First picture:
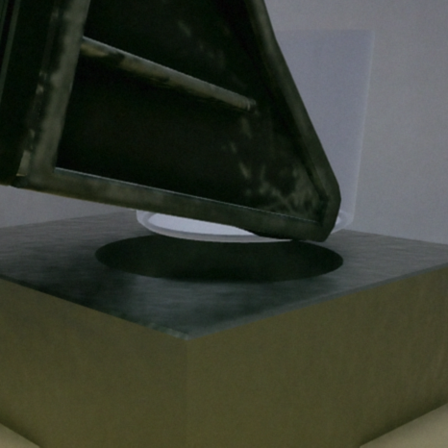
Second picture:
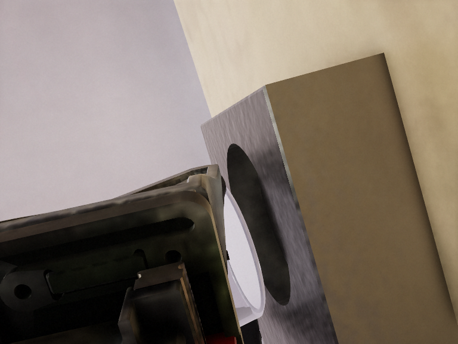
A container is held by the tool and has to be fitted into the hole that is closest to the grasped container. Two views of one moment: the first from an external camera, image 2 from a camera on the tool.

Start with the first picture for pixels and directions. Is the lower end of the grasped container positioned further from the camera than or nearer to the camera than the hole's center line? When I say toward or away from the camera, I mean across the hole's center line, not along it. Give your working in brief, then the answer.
The first picture: leading end at [242, 222], hole at [216, 254]
The second picture: leading end at [238, 245], hole at [255, 224]
Let g be the gap along the axis, d the offset away from the first picture's camera, and s the offset to the right in the first picture
s ≈ 6.1 mm
In the first picture it looks 8.3 mm out along the axis: 0.98 g + 0.2 d = 8.3
In the second picture it looks 5.5 mm across the axis (down is positive): 0.52 d - 0.85 s = 5.5
Solving: g = 4.3 mm, d = 20.5 mm
So: further
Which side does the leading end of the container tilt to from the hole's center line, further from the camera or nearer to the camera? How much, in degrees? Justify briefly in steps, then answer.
If it were straight, the container would be seen about 81° from end-on
It's seen about 79° from end-on
Its tail end leans 81 - 79 = 2° nearer to the camera, so its leading end points further from the camera
So: 2° further
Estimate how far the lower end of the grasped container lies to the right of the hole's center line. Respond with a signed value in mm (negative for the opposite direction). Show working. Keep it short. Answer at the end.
Leading end at [242, 222], hole at [216, 254]
Gap along the axis ≈ 4.2 mm
Pushed straight in, it lands at [242, 238]
Its miss has a component of 25.7 px to the right
Scale that way ≈ 4.19 px/mm
Offset = 25.7 / 4.19 = 6.1 mm
So: 6.1
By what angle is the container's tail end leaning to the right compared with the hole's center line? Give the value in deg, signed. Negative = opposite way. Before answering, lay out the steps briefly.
Leading end at [242, 222]
10 mm back along its center line: [242, 183]
If it were straight, that would be at [243, 182]
The difference has a component of 1.0 px to the left
At about 4.05 px/mm, that's 1.0 / 4.05 = 0.2 mm
Its tail end leans asin(0.2 / 10) = 1° that way, so its leading end points to the right
So: -1
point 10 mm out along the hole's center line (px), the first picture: [216, 211]
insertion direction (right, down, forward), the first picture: [0.01, 0.99, 0.16]
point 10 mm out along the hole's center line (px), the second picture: [227, 233]
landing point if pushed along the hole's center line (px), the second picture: [248, 241]
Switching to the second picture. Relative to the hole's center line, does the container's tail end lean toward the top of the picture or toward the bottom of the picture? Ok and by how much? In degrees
1° down
